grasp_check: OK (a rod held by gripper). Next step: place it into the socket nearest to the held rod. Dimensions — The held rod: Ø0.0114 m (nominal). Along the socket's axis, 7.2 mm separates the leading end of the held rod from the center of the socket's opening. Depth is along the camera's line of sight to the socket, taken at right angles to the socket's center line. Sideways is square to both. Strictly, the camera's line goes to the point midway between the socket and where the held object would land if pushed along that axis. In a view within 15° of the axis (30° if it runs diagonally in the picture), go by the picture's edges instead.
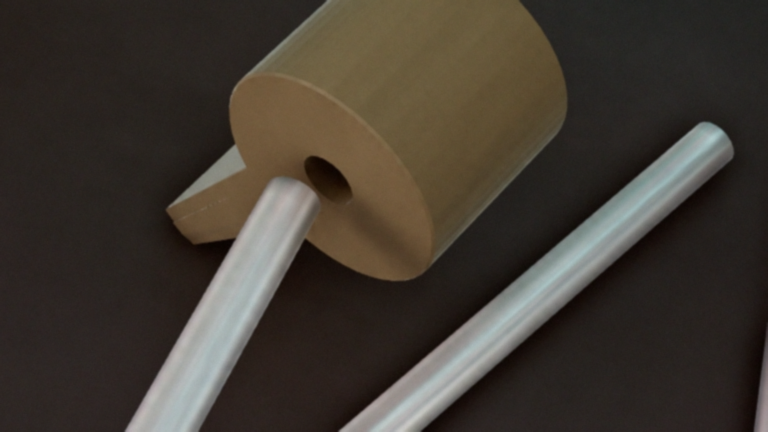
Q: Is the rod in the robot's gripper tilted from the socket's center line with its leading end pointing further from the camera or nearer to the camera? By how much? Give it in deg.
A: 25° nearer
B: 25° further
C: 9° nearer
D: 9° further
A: D
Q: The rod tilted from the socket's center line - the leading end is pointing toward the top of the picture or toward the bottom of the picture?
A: Up
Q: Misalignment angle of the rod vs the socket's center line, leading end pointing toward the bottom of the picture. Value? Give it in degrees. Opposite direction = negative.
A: -13
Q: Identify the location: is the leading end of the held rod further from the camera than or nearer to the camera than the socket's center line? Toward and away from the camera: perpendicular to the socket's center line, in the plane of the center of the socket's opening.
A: Further
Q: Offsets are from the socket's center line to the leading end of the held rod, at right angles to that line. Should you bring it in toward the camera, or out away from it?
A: In toward the camera
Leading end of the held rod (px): (294, 196)
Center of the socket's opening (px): (328, 180)
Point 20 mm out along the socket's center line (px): (262, 245)
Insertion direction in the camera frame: [0.62, -0.63, 0.47]
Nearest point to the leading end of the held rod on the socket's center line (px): (305, 203)
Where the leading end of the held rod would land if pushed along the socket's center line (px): (317, 174)
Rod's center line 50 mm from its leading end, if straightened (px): (120, 365)
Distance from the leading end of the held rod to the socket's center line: 3 mm
